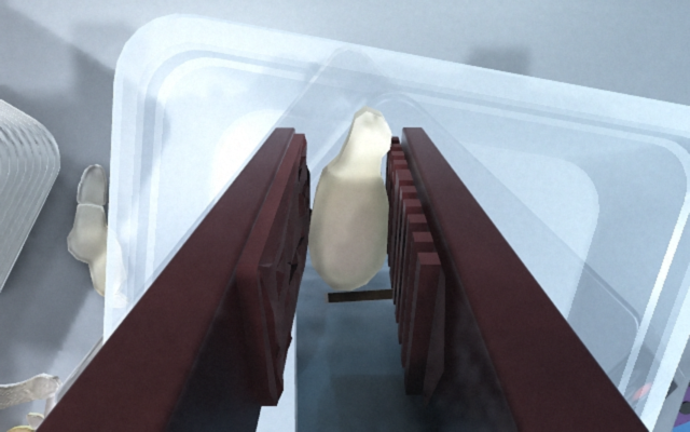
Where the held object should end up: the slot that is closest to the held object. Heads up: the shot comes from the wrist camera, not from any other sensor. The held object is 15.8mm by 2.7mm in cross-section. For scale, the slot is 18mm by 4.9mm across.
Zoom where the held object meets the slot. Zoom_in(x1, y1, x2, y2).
zoom_in(140, 60, 460, 380)
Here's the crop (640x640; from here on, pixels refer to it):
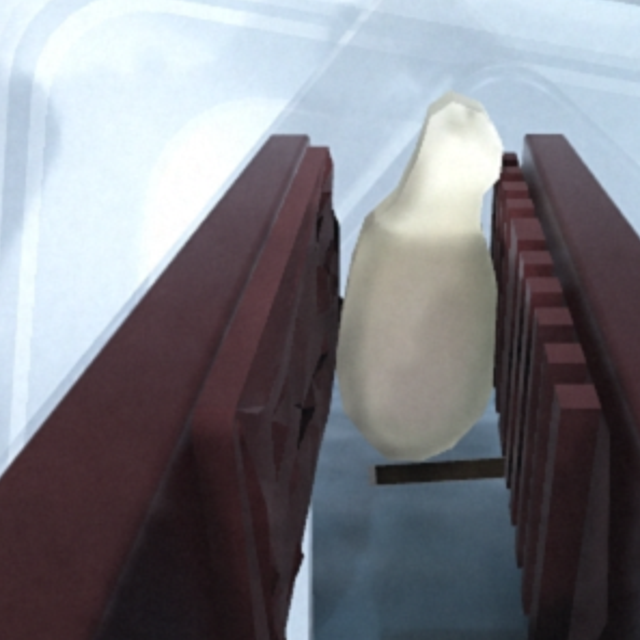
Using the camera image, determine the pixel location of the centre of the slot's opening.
(461, 469)
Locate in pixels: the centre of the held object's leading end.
(408, 453)
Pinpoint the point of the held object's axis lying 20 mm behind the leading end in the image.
(434, 265)
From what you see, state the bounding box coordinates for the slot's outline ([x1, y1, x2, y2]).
[372, 455, 554, 485]
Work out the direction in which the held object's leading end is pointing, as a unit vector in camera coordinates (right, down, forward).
[-0.12, 0.92, 0.38]
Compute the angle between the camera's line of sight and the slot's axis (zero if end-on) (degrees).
66
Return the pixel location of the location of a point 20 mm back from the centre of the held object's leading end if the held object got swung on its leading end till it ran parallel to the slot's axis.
(406, 254)
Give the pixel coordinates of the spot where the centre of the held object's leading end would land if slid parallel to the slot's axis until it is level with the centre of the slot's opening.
(408, 475)
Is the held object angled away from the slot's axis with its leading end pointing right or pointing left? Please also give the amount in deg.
8° left
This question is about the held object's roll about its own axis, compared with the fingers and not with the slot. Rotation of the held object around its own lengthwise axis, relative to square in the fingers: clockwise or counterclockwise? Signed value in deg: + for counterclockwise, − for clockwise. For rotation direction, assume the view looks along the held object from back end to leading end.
10
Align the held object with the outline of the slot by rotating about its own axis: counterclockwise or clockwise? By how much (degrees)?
2° clockwise
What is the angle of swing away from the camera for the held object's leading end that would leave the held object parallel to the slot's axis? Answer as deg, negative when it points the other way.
-10
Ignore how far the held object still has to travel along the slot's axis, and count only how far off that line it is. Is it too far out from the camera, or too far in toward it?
Too far in toward the camera, 1.5 mm.
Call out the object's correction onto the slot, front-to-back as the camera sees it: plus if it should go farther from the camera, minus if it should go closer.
+1.5 mm
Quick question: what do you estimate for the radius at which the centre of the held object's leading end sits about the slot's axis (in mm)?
5.6
